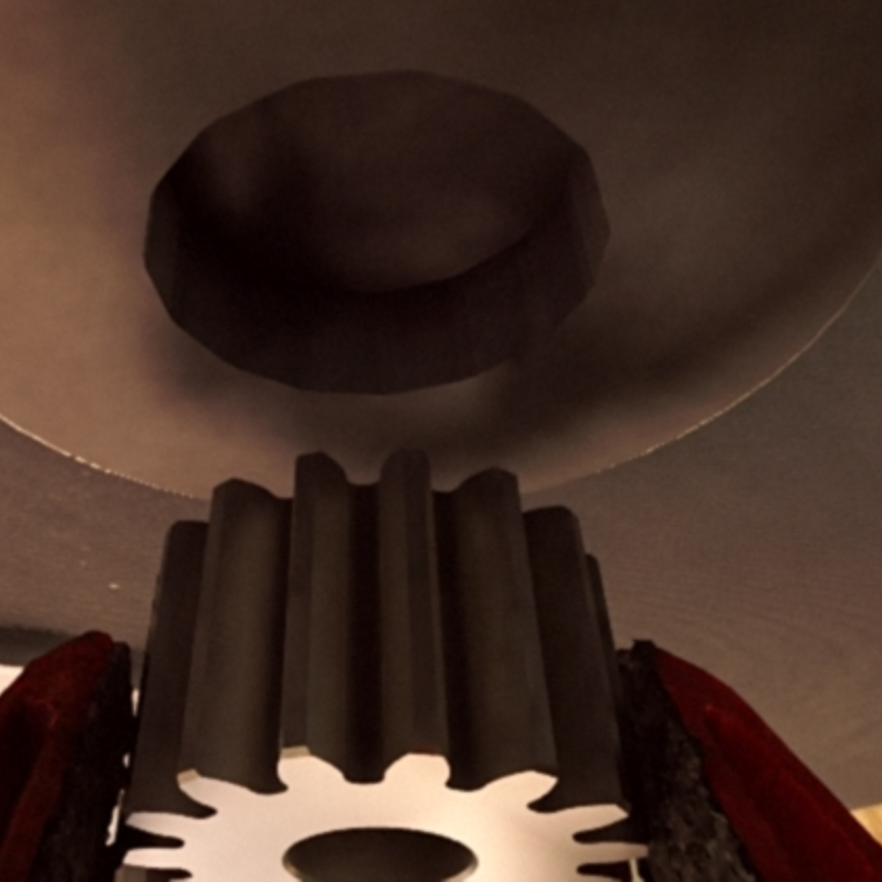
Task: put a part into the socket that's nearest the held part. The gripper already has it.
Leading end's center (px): [375, 580]
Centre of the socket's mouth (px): [375, 259]
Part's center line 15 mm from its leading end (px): [378, 734]
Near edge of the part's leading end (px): [367, 444]
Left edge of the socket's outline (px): [146, 273]
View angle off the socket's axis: 46.9°
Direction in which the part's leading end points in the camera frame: [0.02, -0.68, 0.74]
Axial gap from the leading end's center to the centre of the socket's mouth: 21.3 mm
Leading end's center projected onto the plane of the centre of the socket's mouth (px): [366, 401]
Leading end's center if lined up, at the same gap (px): [388, 450]
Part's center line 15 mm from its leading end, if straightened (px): [384, 740]
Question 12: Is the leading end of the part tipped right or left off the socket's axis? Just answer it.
Right
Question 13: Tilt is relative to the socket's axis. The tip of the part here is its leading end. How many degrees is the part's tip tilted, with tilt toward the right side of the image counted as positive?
1.9°
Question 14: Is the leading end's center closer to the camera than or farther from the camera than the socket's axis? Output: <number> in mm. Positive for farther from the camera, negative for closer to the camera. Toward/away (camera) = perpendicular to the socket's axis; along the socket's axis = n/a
+23.1
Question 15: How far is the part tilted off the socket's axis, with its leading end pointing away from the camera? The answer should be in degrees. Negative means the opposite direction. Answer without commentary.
+5.4
